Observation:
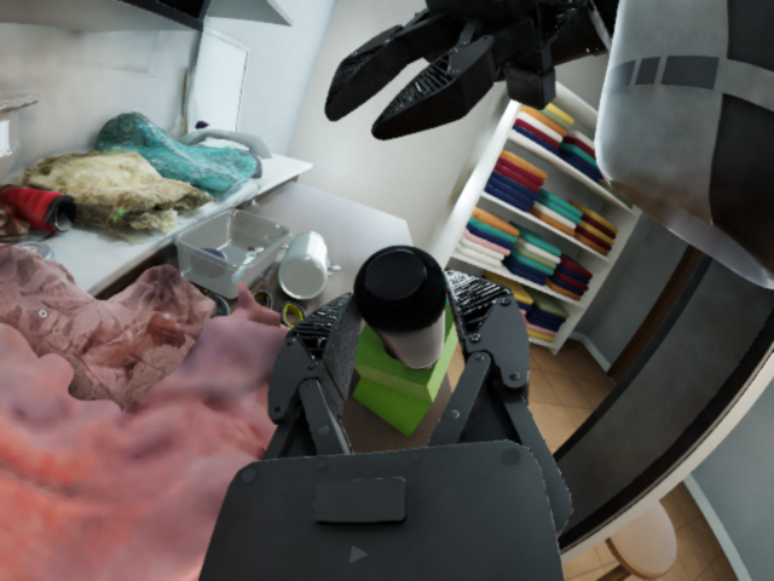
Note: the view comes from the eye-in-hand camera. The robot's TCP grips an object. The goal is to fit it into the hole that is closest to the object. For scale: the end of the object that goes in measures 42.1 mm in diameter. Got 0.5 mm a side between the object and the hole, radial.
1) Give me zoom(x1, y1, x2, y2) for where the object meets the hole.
zoom(310, 120, 580, 390)
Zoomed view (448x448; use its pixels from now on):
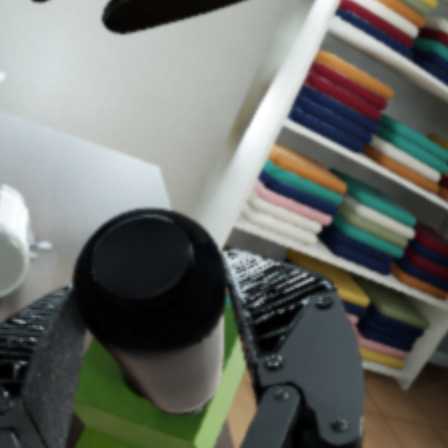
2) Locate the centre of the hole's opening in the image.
(158, 361)
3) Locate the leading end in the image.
(181, 380)
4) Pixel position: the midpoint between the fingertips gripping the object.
(152, 273)
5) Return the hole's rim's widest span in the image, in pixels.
82 px
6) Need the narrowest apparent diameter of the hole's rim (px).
70 px
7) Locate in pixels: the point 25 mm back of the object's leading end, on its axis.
(177, 365)
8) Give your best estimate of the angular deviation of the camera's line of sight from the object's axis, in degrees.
17 degrees
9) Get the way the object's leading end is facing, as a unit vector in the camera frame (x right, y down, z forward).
[0.18, 0.43, 0.88]
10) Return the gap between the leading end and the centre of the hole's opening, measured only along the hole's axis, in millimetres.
5.0 mm
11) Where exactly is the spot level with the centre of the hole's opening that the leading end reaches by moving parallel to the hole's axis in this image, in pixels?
(183, 384)
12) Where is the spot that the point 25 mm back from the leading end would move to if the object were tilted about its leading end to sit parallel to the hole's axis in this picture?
(173, 356)
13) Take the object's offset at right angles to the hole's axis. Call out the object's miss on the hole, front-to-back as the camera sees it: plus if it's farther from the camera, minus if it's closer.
-17.8 mm
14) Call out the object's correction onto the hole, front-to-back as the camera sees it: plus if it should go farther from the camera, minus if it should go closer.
+17.8 mm
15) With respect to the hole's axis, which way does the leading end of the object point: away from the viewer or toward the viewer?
Away
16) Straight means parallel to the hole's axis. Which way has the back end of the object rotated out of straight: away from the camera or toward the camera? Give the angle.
Toward the camera, 11°
